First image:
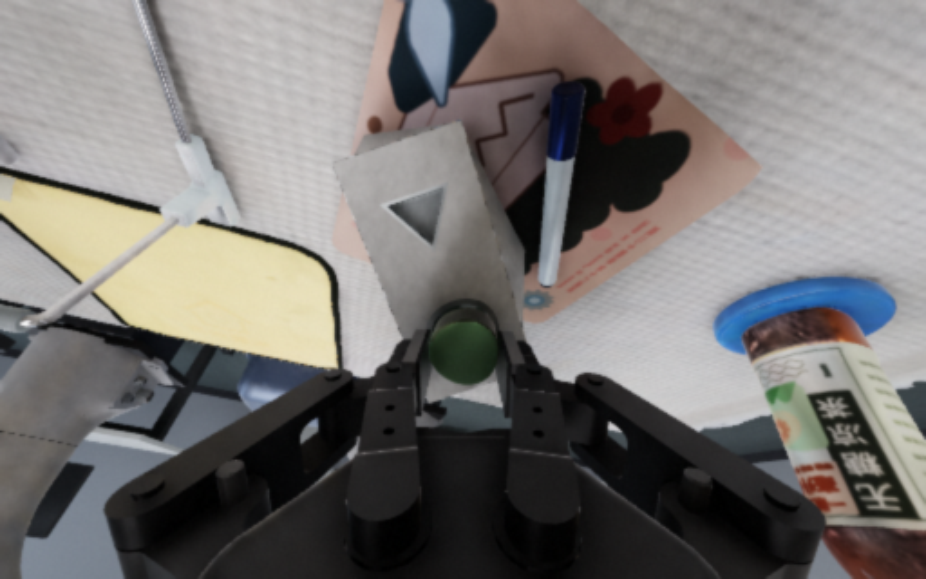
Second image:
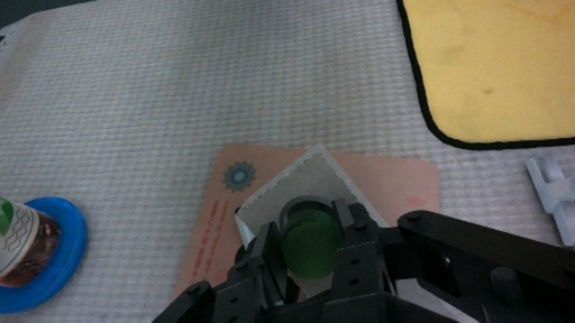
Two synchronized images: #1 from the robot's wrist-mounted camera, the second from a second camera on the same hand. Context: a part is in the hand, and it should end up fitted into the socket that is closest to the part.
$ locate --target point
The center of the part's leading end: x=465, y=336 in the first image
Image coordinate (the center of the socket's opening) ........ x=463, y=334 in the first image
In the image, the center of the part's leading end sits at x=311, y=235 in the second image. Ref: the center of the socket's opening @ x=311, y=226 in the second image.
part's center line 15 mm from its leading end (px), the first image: x=465, y=350
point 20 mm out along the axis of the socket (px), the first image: x=467, y=351
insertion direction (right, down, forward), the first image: [-0.08, -0.25, 0.97]
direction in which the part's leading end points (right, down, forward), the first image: [0.01, -0.26, 0.96]
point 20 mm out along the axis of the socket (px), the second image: x=309, y=244
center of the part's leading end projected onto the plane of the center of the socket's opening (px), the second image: x=312, y=229
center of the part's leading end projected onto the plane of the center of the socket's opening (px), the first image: x=464, y=331
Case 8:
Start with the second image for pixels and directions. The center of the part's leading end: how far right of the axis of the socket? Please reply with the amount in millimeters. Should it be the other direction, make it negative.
0
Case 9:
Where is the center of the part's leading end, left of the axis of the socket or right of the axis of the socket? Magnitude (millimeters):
0 mm
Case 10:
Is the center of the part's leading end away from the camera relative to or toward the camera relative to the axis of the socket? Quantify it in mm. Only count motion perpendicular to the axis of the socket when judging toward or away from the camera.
2 mm away
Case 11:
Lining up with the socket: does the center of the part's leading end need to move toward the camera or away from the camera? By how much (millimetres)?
2 mm toward
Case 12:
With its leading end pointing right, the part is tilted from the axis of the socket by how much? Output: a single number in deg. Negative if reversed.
-4
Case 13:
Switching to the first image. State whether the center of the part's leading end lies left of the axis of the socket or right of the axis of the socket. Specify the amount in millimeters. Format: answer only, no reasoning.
1 mm right
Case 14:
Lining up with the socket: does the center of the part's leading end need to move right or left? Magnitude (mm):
1 mm left
